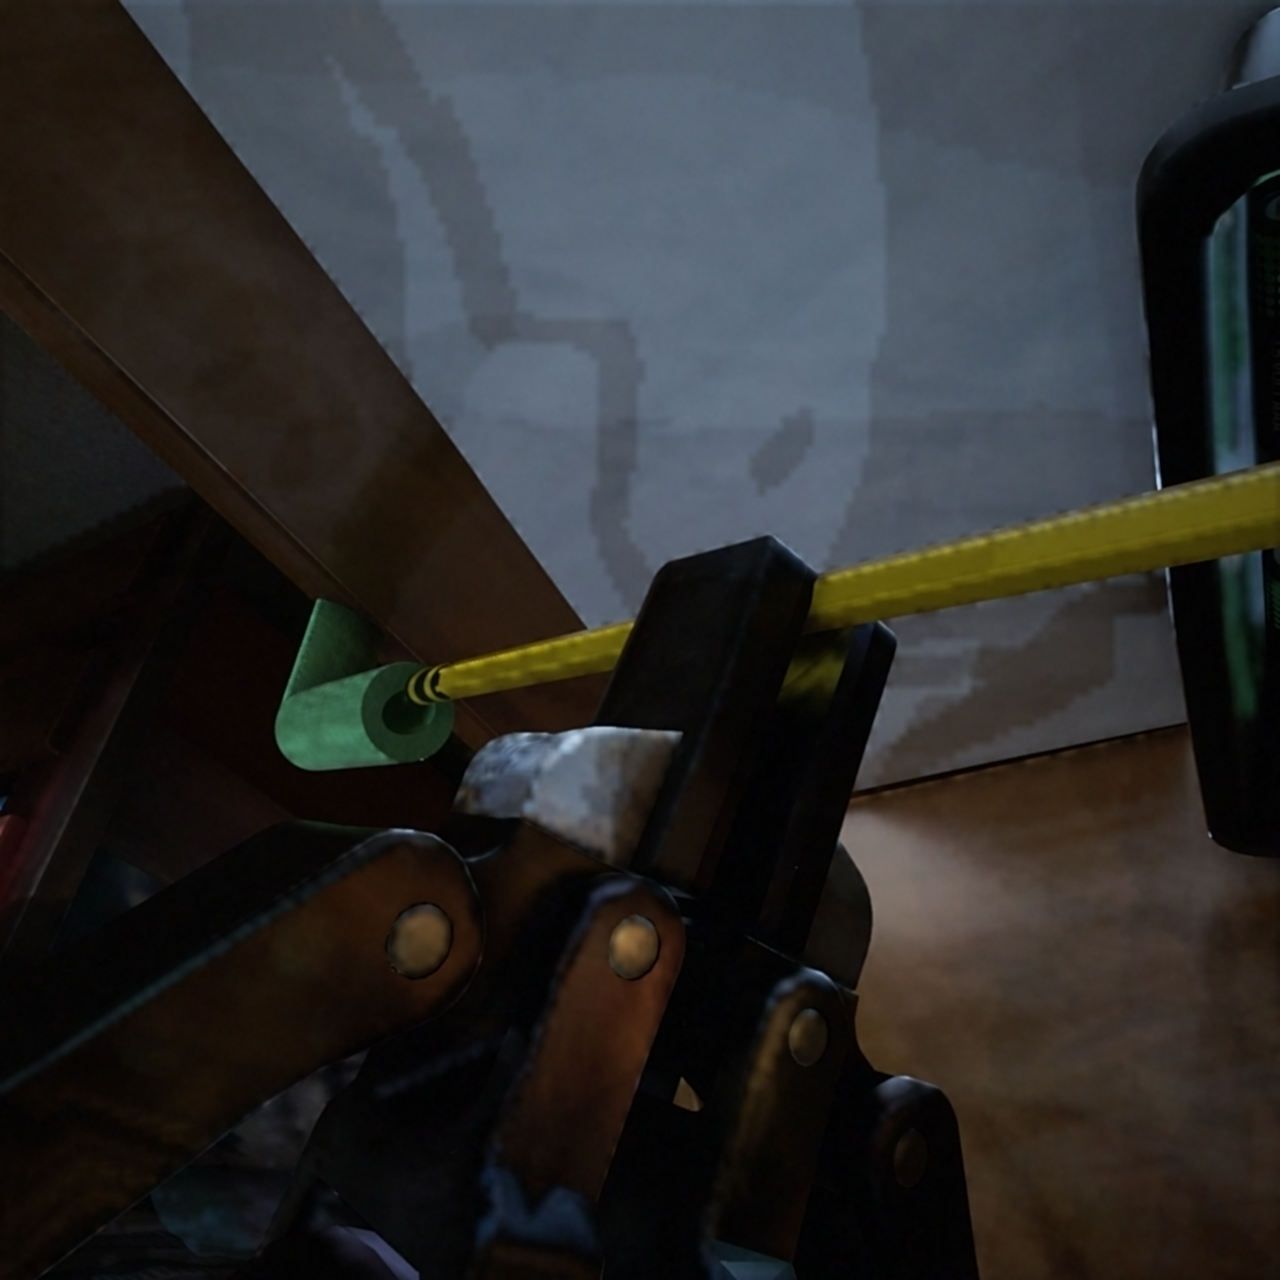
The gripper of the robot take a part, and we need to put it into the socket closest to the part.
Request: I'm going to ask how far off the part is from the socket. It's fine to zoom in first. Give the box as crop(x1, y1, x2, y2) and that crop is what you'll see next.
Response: crop(350, 600, 530, 780)
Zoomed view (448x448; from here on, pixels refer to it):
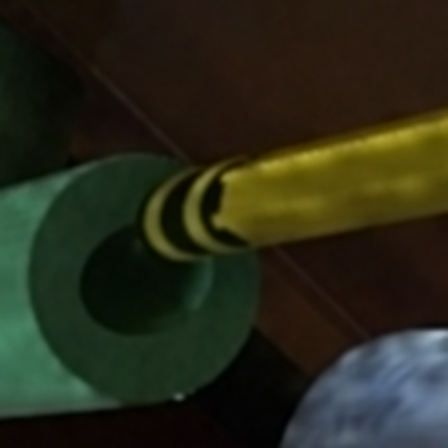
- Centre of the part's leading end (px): [180, 220]
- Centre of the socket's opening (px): [147, 277]
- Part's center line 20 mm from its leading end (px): [308, 193]
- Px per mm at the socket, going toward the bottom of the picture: 13.3
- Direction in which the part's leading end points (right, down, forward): [-0.59, 0.13, 0.79]
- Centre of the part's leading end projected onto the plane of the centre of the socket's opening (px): [140, 230]
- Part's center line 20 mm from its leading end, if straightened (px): [302, 193]
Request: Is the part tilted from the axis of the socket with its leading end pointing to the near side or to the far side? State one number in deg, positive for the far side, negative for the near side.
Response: -1
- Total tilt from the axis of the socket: 1 degree
